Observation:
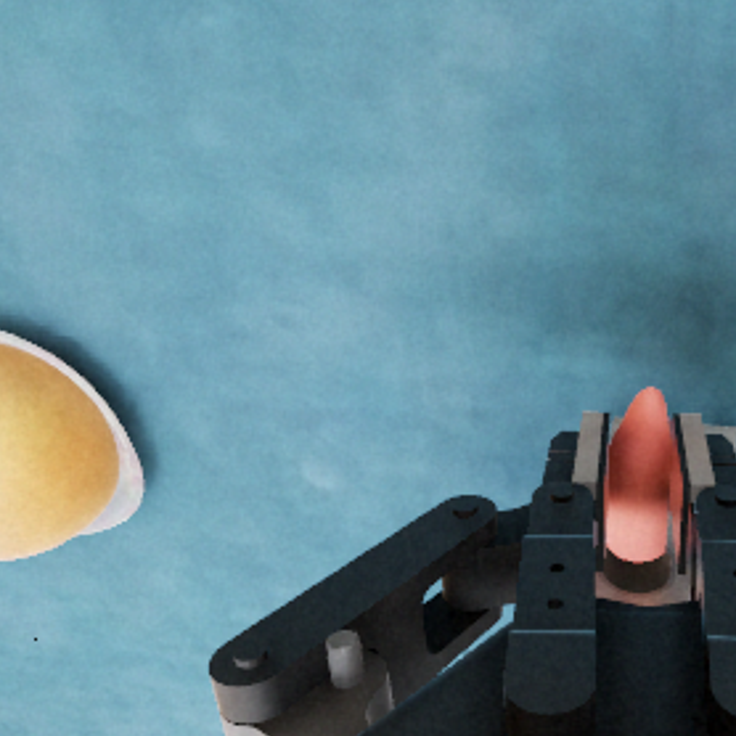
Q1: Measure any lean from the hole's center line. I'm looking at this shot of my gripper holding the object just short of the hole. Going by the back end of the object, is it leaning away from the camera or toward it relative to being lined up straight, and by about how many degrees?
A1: Away from the camera, 3.0°
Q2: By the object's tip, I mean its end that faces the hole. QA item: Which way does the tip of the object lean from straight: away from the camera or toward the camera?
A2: The tip leans 3.0° toward the camera.
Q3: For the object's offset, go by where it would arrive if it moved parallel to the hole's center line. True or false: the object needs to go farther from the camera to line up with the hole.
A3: False
